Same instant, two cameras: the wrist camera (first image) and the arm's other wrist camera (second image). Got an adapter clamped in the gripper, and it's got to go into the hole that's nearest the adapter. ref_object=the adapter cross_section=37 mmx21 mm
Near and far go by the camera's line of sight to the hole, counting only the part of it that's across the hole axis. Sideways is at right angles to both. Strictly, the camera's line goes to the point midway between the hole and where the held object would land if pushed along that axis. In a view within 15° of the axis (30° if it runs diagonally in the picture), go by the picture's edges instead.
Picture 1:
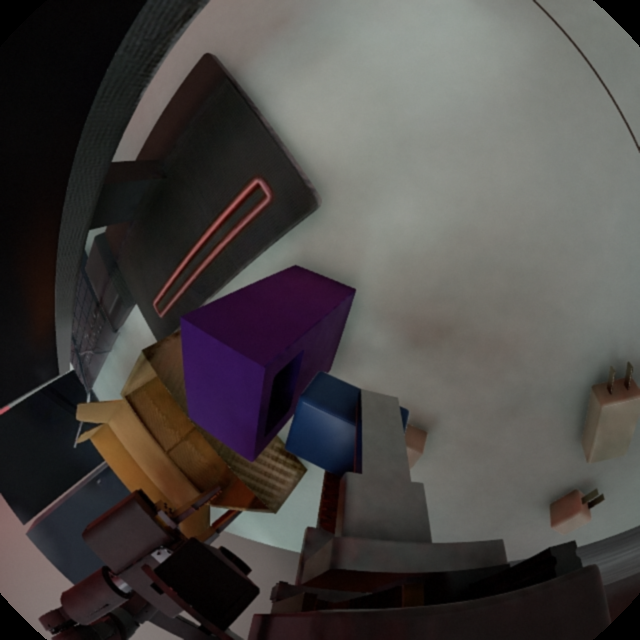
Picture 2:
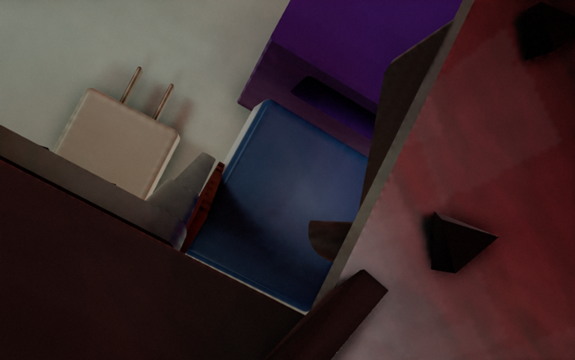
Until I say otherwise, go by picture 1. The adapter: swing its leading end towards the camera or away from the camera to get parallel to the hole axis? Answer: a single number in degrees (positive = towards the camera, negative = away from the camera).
-2.6
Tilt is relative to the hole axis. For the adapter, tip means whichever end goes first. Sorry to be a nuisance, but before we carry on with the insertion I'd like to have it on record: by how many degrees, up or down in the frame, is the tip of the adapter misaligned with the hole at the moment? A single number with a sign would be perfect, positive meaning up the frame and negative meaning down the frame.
-2.0°
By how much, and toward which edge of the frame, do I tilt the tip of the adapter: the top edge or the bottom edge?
2.0° toward the top edge
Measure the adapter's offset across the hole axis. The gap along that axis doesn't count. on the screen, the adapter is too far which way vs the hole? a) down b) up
a
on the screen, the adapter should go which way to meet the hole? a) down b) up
b
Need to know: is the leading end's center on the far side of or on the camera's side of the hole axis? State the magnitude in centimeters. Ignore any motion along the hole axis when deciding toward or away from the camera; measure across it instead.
Far side, 0.79 cm
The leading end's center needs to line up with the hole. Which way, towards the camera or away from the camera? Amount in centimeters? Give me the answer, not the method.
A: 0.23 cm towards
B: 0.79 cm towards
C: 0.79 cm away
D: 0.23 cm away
B
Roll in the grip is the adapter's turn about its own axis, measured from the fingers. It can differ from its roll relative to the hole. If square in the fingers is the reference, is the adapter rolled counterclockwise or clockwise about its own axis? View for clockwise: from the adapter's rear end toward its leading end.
Clockwise
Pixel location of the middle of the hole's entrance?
[283, 395]
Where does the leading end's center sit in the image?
[298, 409]
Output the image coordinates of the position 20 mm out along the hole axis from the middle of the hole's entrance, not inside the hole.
[324, 418]
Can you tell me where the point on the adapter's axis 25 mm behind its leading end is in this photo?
[349, 434]
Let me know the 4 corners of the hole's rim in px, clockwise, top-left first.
[273, 376], [305, 347], [289, 409], [263, 439]
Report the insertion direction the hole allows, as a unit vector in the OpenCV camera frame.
[-0.87, -0.40, 0.28]
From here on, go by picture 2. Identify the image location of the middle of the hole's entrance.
[360, 120]
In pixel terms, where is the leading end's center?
[321, 131]
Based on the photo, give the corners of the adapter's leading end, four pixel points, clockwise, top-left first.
[259, 101], [271, 93], [389, 164], [361, 161]
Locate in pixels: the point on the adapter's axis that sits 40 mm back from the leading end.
[250, 260]
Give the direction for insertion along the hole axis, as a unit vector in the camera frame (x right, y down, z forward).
[0.46, -0.88, 0.08]
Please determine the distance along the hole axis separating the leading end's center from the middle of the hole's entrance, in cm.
0.70 cm
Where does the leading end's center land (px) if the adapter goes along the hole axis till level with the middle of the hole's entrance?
[333, 109]
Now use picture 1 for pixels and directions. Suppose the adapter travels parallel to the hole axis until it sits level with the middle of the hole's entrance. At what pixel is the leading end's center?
[285, 402]
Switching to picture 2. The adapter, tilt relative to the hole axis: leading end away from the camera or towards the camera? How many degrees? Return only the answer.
Towards, 3.0°
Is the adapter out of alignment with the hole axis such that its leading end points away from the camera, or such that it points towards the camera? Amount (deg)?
Towards, 3.0°
